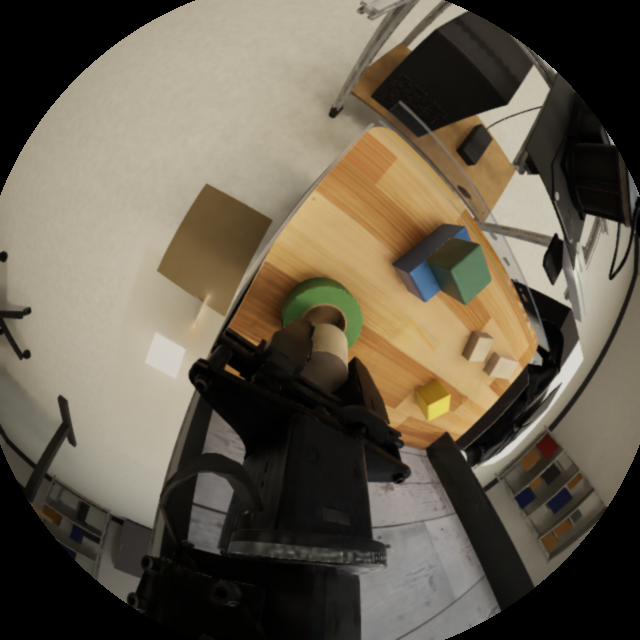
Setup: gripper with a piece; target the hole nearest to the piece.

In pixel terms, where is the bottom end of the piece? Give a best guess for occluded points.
(324, 343)
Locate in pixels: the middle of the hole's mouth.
(323, 326)
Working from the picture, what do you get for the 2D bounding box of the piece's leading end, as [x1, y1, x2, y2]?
[301, 323, 347, 362]
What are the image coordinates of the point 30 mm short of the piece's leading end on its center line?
(320, 373)
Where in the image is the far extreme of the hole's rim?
(329, 344)
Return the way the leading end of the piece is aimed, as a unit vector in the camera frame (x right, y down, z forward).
[0.08, -0.44, 0.90]
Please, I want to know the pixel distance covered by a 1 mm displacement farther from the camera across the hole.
1.3
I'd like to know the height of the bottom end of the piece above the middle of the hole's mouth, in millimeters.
18 mm
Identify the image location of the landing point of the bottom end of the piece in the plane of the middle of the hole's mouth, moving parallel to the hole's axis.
(320, 330)
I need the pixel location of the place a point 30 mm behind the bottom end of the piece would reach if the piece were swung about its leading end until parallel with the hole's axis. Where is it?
(333, 372)
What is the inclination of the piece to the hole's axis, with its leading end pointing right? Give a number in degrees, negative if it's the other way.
13
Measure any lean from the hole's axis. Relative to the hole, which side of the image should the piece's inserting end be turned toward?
Left
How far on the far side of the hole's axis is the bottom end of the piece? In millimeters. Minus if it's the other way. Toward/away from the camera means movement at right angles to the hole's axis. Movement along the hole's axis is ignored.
3
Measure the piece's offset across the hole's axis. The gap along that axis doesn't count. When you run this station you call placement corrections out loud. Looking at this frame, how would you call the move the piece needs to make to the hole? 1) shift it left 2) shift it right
2
